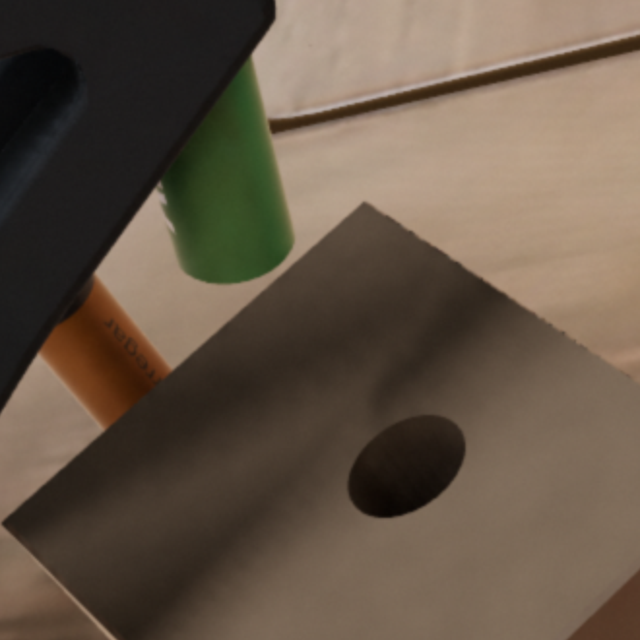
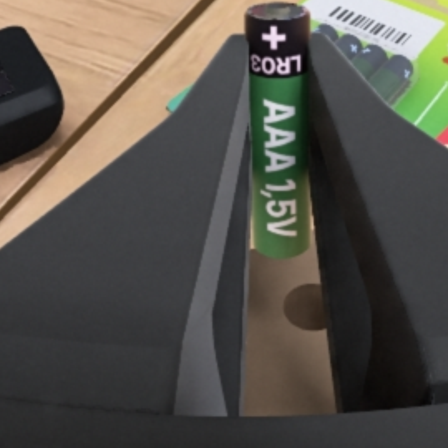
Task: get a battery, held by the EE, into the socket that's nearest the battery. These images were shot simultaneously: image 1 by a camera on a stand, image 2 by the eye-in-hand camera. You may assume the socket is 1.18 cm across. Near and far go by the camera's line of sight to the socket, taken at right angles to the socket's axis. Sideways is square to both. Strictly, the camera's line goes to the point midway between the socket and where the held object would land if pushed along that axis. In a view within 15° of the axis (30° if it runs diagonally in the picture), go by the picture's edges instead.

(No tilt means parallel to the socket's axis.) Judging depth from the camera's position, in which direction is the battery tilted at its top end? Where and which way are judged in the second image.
Away from the camera's position

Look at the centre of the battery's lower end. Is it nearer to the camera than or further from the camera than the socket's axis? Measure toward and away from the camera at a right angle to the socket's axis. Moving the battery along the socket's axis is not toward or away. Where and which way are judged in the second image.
Nearer

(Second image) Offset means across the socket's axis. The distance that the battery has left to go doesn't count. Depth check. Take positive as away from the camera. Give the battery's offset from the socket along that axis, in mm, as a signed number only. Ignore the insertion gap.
-2.5

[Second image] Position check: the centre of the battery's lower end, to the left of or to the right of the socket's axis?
Left

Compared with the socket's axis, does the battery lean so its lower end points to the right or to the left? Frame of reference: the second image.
Right

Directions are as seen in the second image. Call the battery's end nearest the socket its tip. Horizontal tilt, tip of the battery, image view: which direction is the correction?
Left
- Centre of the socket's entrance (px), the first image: (406,465)
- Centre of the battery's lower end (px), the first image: (236,250)
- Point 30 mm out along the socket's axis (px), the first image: (243,244)
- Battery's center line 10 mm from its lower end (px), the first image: (211,155)
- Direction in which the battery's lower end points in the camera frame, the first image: [0.07, 0.73, 0.68]
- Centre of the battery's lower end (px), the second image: (282,243)
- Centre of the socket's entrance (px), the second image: (312,306)
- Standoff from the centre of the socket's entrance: 25.3 mm
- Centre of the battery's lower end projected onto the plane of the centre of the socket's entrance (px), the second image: (281,315)
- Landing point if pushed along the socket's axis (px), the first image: (371,433)
